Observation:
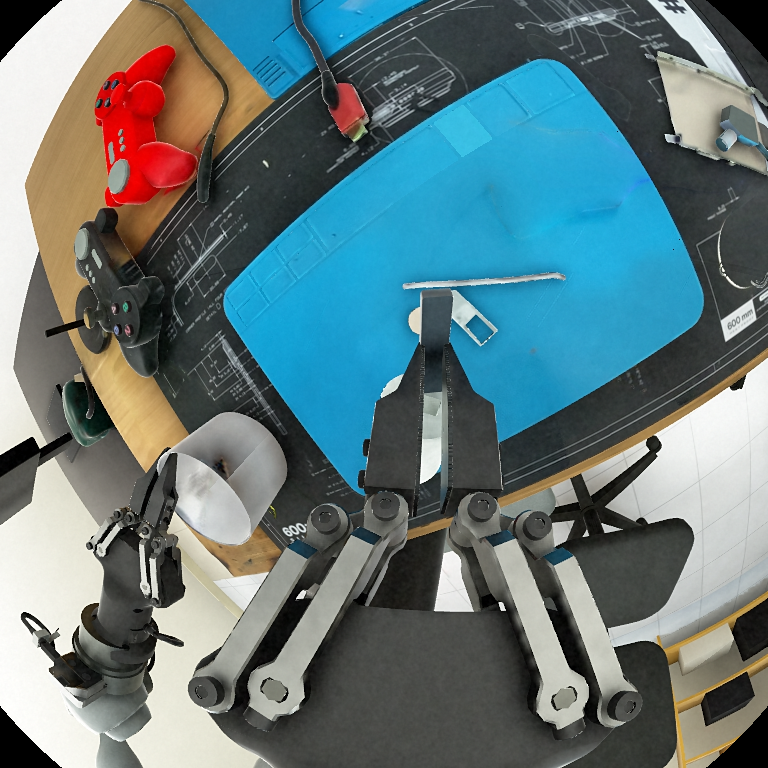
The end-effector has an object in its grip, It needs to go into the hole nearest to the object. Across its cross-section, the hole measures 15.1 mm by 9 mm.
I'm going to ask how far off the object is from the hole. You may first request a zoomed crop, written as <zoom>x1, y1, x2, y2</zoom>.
<zoom>340, 310, 490, 460</zoom>
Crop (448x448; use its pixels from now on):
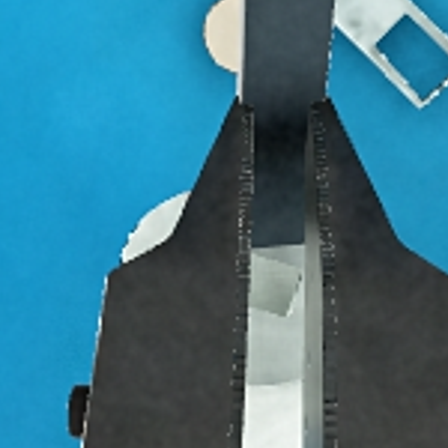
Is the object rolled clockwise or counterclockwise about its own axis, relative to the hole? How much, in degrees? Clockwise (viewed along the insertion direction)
counterclockwise, 21°
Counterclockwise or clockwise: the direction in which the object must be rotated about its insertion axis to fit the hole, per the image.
clockwise
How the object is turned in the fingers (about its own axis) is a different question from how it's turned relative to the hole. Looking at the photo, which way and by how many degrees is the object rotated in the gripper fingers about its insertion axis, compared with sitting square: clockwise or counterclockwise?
counterclockwise, 8°
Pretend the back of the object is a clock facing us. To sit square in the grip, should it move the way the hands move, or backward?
It should move the way the hands move, 8°.
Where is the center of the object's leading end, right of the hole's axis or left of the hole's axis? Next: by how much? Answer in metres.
right, 0.0019 m
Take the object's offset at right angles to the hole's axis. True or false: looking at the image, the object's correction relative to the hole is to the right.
False
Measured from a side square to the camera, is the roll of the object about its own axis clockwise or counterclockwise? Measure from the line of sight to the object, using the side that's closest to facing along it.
counterclockwise
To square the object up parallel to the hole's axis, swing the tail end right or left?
right
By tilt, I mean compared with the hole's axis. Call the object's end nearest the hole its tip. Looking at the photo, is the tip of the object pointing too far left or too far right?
It's pointing too far right.
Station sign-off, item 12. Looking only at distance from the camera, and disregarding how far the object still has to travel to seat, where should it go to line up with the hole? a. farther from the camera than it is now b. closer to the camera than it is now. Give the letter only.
b
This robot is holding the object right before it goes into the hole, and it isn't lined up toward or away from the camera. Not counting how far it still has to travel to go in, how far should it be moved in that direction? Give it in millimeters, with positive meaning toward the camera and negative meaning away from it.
+3.6 mm
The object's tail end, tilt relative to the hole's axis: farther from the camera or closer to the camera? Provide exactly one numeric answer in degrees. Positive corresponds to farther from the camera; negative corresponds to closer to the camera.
-3
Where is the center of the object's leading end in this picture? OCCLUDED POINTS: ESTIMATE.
(270, 236)
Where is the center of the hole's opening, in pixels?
(245, 278)
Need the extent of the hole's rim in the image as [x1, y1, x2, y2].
[185, 239, 303, 318]
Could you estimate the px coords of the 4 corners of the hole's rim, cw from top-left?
(202, 239), (303, 269), (289, 318), (185, 287)
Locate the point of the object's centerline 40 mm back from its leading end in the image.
(284, 15)
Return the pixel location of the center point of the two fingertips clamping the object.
(280, 94)
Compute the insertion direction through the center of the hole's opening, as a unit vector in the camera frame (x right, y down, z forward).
[-0.07, 0.63, 0.78]
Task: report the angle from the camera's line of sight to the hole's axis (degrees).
37°
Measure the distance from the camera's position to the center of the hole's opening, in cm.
14.6 cm
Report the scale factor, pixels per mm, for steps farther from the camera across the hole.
5.7
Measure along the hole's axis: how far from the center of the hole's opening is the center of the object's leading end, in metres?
0.0060 m
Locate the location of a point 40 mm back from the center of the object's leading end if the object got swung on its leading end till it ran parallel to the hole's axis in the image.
(330, 12)
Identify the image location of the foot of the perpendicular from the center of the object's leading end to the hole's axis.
(252, 252)
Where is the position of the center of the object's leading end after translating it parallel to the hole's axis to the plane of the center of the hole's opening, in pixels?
(263, 262)
